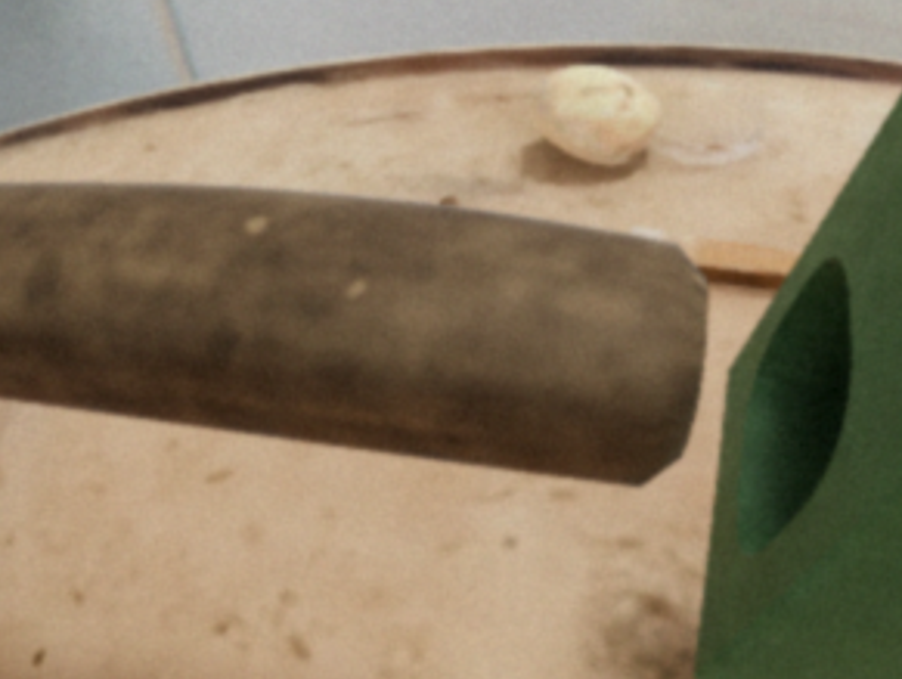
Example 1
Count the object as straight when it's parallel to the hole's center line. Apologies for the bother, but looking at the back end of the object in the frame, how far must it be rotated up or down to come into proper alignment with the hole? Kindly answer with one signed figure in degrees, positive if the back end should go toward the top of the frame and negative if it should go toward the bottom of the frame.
+10°
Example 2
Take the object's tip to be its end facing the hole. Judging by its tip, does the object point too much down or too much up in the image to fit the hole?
up
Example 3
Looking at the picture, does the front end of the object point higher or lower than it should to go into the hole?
higher
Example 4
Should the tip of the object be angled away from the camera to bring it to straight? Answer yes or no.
yes
